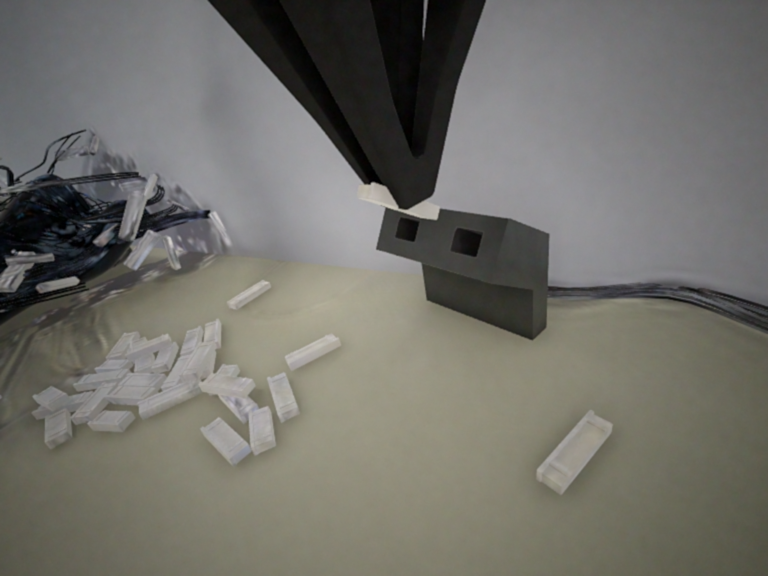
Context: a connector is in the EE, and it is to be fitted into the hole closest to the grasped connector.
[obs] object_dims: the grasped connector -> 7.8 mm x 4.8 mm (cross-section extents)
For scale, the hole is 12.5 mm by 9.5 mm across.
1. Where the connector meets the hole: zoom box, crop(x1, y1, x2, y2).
crop(330, 150, 510, 330)
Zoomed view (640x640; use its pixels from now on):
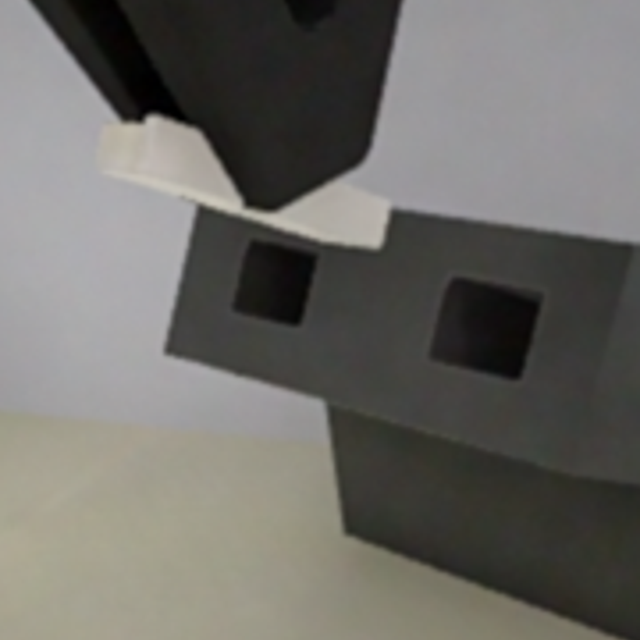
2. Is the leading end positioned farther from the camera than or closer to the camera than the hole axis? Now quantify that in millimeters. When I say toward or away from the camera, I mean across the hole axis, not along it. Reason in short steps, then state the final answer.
Leading end at (357, 221), hole at (483, 327)
Gap along the axis ≈ 16.4 mm
Pushed straight in, it lands at (453, 252)
Its miss has a component of 51.6 px farther from the camera
Scale that way ≈ 7.58 px/mm
Offset = 51.6 / 7.58 = 6.8 mm
Answer: 6.8 mm farther
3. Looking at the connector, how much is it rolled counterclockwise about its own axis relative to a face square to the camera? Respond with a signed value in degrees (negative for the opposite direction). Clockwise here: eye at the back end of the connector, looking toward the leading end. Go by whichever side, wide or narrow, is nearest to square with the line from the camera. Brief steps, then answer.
Across its leading end, its midline runs from (351, 245) to (362, 197)
Square to the camera, that would run from (349, 245) to (365, 198)
So it's rolled about 8° counterclockwise
Answer: 8
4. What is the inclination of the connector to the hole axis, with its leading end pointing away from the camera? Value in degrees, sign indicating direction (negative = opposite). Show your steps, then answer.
Leading end at (357, 221)
30 mm back along its center line: (132, 146)
If it were straight, that would be at (131, 149)
The difference has a component of 0.0 px closer to the camera
At about 7.38 px/mm, that's 0.0 / 7.38 = 0.0 mm
Its back end leans asin(0.0 / 30) = 0° that way
Answer: 0
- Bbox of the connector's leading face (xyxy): [324, 200, 390, 248]
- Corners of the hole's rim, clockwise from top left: (448, 274), (545, 292), (520, 383), (426, 360)
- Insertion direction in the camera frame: [0.72, 0.07, 0.69]
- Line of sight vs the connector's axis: 42°
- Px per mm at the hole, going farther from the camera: 7.8
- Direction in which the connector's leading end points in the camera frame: [0.72, 0.08, 0.69]
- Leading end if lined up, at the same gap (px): (387, 301)
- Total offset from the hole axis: 9.5 mm
